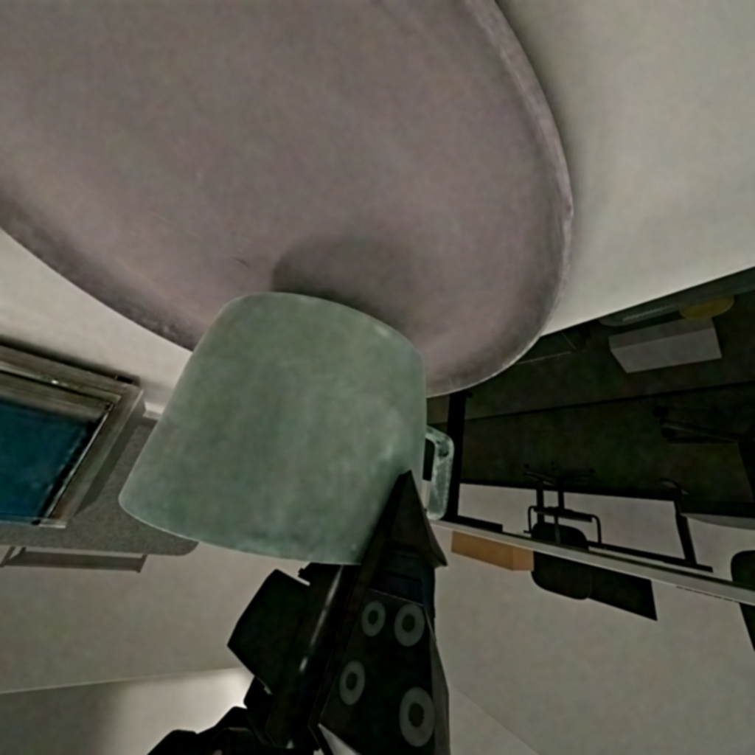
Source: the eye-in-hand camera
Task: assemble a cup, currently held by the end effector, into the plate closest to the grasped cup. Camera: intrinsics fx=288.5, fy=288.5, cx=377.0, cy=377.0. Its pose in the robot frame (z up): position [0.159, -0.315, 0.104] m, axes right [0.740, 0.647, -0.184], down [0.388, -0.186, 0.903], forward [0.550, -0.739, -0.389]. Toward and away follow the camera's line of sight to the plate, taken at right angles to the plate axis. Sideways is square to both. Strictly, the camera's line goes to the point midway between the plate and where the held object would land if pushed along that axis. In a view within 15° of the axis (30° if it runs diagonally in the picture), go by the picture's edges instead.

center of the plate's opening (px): x=280, y=311
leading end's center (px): x=327, y=347
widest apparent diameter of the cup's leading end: 198 px
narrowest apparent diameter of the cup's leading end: 74 px
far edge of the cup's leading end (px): x=313, y=370
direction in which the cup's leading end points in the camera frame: [0.20, -0.93, 0.31]
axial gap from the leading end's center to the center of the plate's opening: 12.3 mm
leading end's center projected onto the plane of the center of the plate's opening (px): x=333, y=328

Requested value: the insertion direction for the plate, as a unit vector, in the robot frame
[0.00, 0.00, -1.00]

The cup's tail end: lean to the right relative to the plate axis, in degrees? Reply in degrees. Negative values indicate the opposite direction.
1

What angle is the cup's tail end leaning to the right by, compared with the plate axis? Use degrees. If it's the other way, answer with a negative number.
1

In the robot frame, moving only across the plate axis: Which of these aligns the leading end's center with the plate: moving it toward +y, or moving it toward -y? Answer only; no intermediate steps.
-y

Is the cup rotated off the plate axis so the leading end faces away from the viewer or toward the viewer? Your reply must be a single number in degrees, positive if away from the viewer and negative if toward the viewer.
-5

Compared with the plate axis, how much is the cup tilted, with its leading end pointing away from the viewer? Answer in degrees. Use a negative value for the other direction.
-5

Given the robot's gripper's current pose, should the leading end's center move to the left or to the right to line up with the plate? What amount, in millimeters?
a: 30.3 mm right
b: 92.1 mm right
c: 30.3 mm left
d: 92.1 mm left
c
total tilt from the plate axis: 5 degrees
